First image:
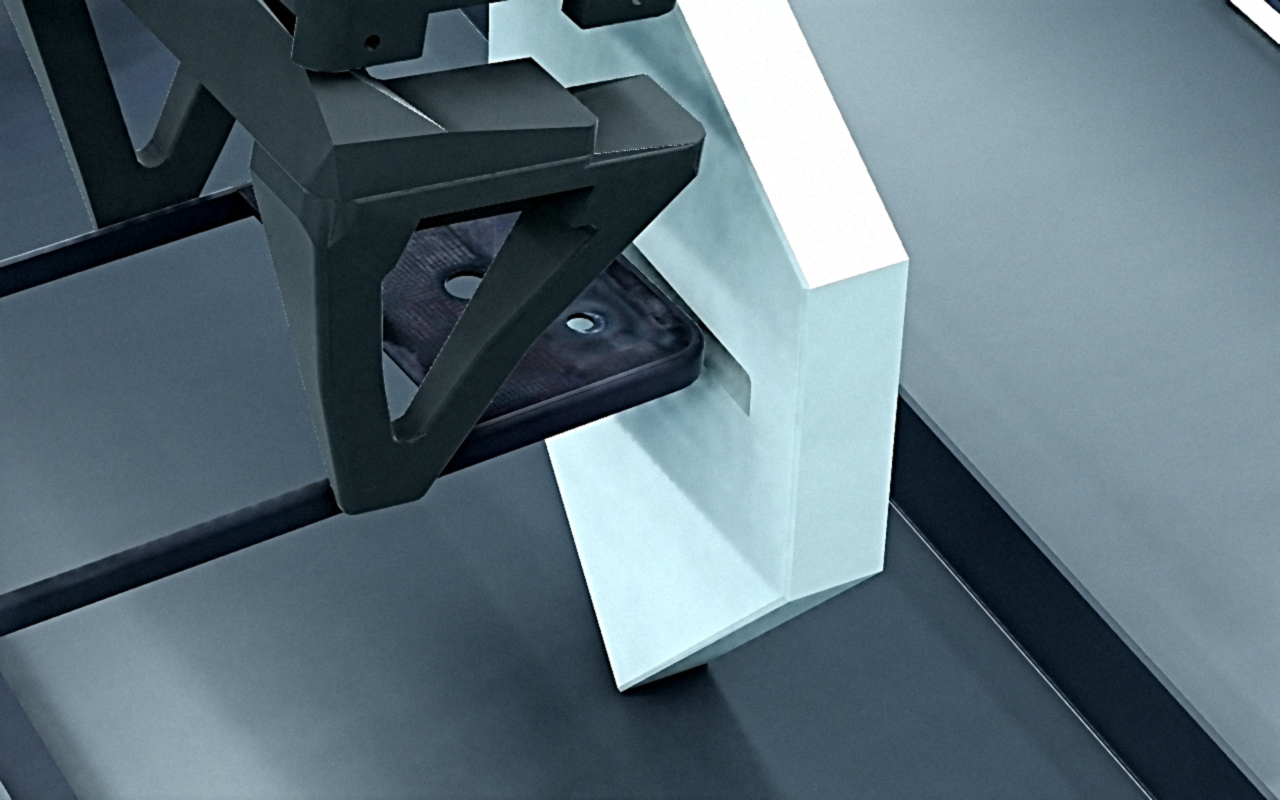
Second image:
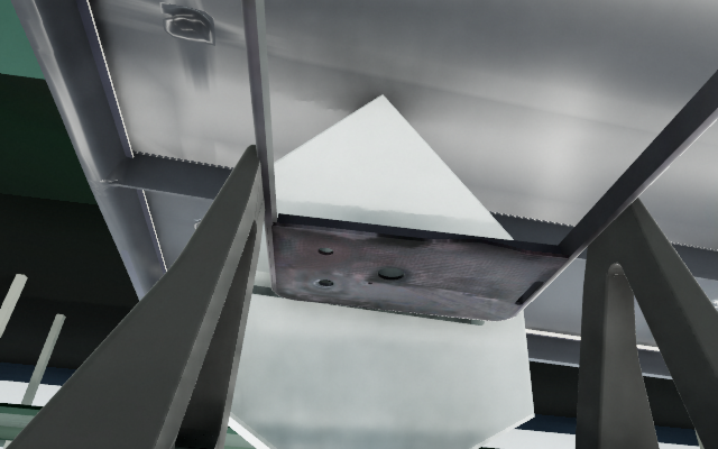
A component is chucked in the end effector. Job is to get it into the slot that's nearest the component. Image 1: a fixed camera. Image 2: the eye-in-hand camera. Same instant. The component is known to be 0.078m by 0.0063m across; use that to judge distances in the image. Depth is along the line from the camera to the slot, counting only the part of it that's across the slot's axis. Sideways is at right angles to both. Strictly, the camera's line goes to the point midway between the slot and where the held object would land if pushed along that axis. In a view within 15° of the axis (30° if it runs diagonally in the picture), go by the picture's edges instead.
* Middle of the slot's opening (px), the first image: (633, 263)
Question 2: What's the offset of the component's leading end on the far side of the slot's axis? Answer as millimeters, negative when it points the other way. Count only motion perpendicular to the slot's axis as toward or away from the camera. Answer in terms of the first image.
3.8
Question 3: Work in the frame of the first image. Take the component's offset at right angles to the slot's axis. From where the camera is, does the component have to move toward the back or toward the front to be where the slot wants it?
front
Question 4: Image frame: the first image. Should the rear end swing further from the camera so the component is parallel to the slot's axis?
Yes
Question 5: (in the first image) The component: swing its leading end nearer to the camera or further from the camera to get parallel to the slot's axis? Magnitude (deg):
Nearer, 4°
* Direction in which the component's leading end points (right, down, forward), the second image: [-0.10, 0.51, 0.85]
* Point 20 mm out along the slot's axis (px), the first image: (525, 295)
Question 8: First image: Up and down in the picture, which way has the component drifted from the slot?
Up
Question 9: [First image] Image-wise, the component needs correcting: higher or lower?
Lower
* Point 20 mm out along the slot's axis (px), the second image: (383, 272)
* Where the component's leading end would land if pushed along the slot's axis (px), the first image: (614, 230)
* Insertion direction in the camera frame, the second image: [-0.19, 0.51, 0.84]
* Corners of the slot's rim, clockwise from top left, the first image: (524, 118), (751, 377), (749, 417), (523, 158)
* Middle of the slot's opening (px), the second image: (369, 298)
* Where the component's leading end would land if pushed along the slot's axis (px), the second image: (389, 307)
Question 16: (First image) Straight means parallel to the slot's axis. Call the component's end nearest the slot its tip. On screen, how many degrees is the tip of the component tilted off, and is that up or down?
2°, up
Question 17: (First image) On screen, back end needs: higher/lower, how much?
Higher, 2°
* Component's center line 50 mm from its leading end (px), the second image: (425, 224)
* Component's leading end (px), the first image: (593, 236)
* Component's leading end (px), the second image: (392, 303)
